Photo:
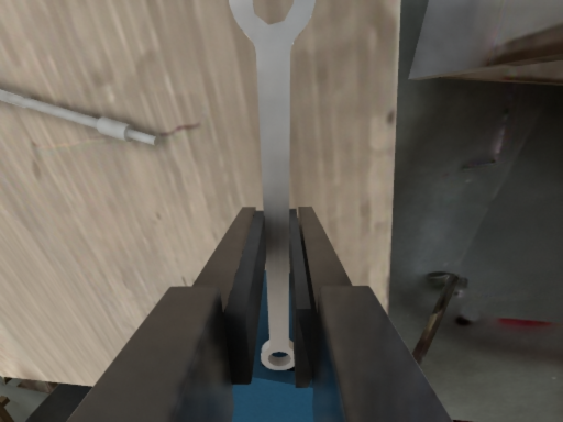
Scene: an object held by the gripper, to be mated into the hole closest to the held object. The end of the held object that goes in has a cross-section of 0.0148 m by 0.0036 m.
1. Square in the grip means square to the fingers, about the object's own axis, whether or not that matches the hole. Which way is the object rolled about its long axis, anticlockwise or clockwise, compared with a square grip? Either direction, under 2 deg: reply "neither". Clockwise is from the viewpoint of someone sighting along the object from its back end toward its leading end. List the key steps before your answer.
Across its leading end, its midline runs from (269, 366) to (290, 365)
Square in the fingers, that would run from (269, 366) to (290, 365)
So it's rolled about 0°
Answer: neither
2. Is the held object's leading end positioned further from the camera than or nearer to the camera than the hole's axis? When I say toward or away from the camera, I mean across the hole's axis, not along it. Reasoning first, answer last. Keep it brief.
Leading end at (279, 366), hole at (278, 363)
Gap along the axis ≈ 2.8 mm
Pushed straight in, it lands at (279, 370)
Its miss has a component of 6.5 px nearer to the camera
Scale that way ≈ 2.37 px/mm
Offset = 6.5 / 2.37 = 2.7 mm
Answer: nearer
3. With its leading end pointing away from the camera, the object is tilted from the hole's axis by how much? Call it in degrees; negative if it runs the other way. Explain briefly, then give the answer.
If it were straight, the object would be seen about 32° from end-on
It's seen about 32° from end-on
Its back end leans 32 - 32 = 0°
Answer: 0
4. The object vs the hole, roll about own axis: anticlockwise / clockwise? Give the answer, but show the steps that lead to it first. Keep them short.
Across its leading end, its midline runs from (269, 366) to (290, 365)
Matched to the hole, that would run from (269, 364) to (290, 367)
So it's rolled about 9° anticlockwise
Answer: anticlockwise
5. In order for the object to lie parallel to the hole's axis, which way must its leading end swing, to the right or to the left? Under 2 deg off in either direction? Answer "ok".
ok
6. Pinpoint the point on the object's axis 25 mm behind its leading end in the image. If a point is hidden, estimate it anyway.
(278, 324)
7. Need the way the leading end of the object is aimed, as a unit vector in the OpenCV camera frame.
[0.01, 0.90, 0.44]
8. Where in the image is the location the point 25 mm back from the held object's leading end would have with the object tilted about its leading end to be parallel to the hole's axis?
(279, 323)
